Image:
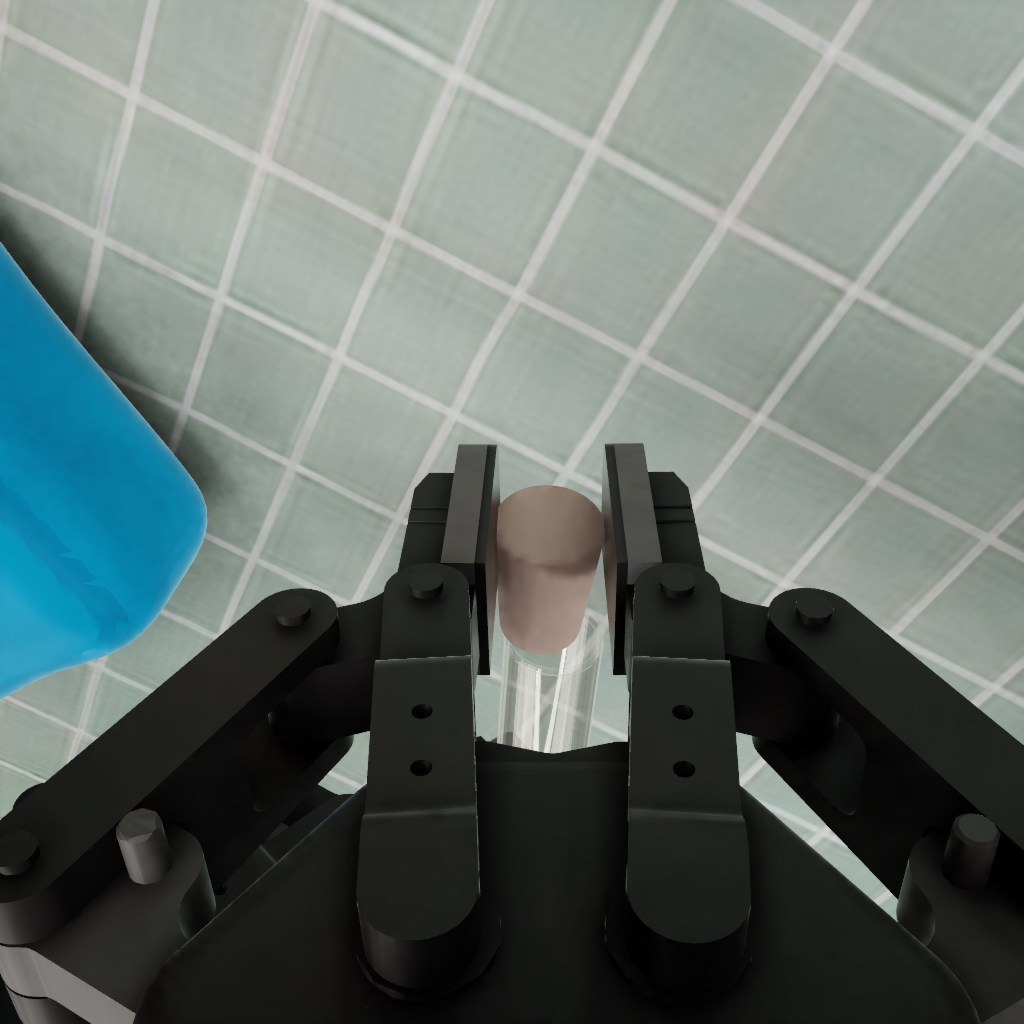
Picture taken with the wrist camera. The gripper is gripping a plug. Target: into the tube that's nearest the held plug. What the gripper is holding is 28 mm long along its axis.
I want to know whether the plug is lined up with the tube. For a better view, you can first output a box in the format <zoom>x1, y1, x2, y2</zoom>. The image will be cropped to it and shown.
<zoom>420, 520, 650, 750</zoom>
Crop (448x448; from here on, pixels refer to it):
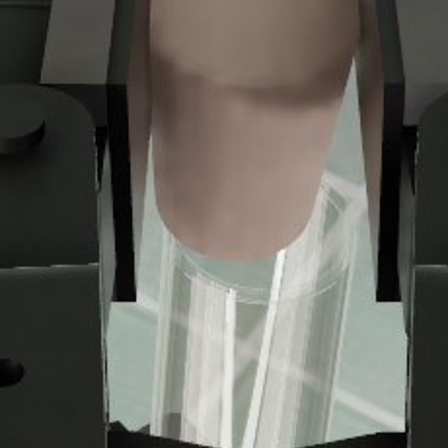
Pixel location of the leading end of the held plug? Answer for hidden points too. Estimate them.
[234, 201]
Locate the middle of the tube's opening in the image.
[261, 224]
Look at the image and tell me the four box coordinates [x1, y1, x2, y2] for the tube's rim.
[175, 164, 347, 287]
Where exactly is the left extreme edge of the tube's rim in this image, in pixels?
[175, 215]
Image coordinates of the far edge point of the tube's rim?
[266, 165]
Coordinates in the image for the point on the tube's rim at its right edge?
[347, 233]
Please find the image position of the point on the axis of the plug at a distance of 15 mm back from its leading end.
[243, 99]
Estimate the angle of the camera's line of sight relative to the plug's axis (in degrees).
39.2
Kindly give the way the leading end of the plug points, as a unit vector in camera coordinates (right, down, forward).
[-0.04, 0.70, 0.71]
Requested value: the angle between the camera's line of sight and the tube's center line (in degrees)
45.3
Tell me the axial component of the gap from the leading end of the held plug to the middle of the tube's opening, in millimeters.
2.4
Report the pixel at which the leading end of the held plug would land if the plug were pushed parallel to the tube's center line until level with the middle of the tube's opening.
[232, 219]
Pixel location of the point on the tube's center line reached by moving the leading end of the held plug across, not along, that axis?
[263, 206]
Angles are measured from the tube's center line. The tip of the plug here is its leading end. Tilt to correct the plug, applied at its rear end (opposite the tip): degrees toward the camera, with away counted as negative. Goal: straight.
-6.6°
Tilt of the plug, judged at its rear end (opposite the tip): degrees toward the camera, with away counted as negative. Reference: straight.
6.6°
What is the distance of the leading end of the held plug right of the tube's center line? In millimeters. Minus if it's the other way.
-2.9
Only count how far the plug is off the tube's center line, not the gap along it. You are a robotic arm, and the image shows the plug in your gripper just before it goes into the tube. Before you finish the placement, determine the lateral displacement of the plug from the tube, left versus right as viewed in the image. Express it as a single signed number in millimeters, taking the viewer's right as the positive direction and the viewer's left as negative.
-2.9 mm
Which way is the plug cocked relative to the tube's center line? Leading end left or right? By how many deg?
0.1° left
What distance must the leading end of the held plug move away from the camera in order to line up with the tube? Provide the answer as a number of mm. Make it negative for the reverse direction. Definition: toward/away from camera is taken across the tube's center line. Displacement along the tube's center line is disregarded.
-0.3
